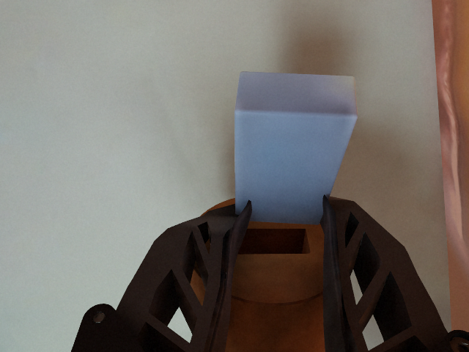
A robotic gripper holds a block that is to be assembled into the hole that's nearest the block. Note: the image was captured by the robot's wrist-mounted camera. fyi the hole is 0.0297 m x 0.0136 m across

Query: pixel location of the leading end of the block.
[278, 208]
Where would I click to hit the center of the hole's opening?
[267, 240]
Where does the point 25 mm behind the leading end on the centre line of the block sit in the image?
[284, 168]
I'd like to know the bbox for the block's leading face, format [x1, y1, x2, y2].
[235, 191, 320, 227]
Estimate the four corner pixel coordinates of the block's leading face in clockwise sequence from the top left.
[237, 191], [319, 196], [320, 227], [235, 222]
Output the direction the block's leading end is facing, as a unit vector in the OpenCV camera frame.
[0.01, 0.55, 0.84]
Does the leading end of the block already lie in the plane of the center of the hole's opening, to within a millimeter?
no
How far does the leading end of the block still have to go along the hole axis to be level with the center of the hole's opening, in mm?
12 mm
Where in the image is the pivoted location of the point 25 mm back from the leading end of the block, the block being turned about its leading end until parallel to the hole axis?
[284, 145]
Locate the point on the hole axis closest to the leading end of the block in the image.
[269, 213]
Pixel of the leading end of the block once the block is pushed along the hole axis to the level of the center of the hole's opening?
[275, 236]
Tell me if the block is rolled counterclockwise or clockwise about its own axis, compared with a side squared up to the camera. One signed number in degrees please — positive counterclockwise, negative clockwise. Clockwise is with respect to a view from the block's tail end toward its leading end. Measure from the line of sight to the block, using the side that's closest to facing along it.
7
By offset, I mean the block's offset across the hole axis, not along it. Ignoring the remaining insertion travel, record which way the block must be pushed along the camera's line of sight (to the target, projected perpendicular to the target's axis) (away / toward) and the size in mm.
Toward, 3 mm
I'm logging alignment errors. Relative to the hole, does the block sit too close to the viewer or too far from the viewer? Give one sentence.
It sits too far from the viewer.
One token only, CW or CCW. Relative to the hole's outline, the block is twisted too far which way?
CW
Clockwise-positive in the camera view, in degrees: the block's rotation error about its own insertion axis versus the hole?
6°
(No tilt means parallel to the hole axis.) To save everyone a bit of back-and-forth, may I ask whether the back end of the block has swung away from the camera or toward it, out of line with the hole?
Toward
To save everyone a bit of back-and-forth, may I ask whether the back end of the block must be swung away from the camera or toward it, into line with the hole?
Away
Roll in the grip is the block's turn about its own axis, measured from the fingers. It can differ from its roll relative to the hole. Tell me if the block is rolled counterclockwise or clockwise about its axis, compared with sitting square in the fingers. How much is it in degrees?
0°
